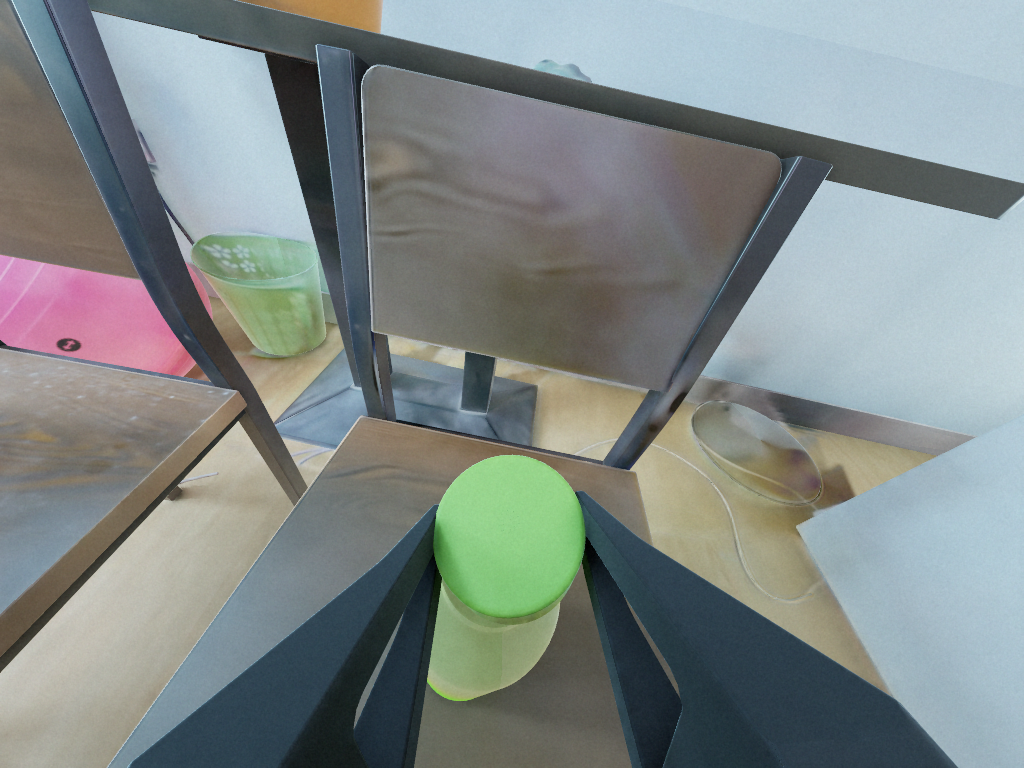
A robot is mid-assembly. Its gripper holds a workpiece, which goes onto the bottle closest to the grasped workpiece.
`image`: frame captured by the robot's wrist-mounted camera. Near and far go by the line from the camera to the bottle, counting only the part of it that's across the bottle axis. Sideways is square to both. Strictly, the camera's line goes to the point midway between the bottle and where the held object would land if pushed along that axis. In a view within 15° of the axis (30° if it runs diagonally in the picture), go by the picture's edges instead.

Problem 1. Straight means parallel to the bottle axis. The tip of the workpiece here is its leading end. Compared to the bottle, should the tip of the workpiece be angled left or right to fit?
Left.

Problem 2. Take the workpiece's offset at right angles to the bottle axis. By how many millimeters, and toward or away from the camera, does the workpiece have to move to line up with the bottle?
5 mm toward the camera.

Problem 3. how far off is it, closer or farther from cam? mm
farther, 5 mm

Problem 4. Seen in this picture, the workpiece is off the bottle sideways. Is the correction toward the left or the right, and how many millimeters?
Toward the left, 3 mm

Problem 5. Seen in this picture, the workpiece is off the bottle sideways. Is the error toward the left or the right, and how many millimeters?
Toward the right, 3 mm

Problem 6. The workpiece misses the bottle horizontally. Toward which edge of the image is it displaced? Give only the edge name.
right

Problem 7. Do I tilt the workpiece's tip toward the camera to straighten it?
Yes.

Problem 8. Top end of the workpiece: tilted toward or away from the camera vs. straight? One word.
toward
